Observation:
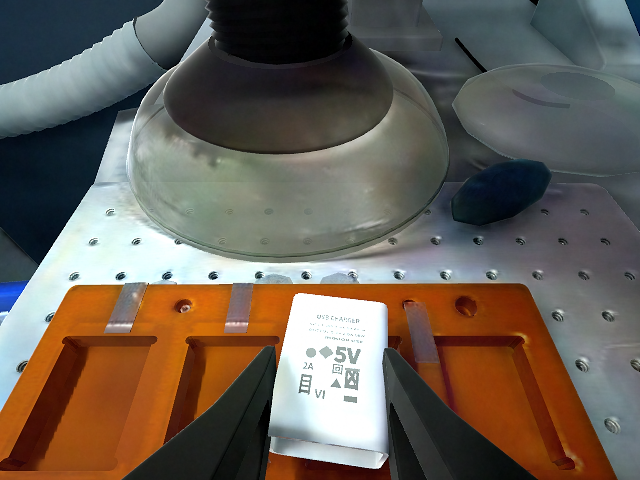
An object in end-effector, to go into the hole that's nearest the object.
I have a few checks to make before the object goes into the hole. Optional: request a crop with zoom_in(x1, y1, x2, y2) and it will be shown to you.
zoom_in(160, 180, 460, 480)
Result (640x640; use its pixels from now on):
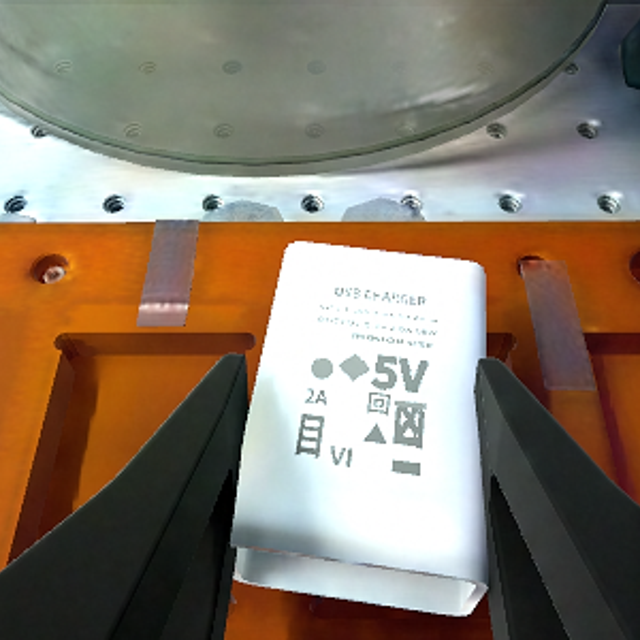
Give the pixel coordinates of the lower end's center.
(365, 439)
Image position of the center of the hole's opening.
(424, 458)
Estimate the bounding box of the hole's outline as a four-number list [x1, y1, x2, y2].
[309, 331, 562, 621]
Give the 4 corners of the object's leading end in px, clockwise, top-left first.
(292, 303), (468, 325), (462, 617), (238, 582)
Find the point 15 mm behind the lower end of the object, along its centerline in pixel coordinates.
(369, 404)
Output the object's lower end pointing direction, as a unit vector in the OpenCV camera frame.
[-0.01, 0.66, 0.75]
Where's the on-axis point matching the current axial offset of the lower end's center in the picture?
(428, 442)
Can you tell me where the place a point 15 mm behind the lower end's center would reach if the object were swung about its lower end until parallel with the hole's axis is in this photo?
(368, 405)
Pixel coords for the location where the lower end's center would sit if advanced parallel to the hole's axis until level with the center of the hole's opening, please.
(364, 456)
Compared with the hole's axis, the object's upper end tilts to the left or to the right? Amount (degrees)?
0°
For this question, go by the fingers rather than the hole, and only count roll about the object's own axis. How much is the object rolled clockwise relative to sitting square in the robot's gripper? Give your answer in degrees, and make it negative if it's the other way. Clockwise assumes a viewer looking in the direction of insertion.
6
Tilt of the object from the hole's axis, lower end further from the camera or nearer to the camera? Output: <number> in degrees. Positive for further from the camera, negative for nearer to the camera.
-1
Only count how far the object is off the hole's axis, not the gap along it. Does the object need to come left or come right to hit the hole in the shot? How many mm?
Right, 10 mm
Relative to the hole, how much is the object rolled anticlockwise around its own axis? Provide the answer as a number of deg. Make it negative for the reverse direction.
-8
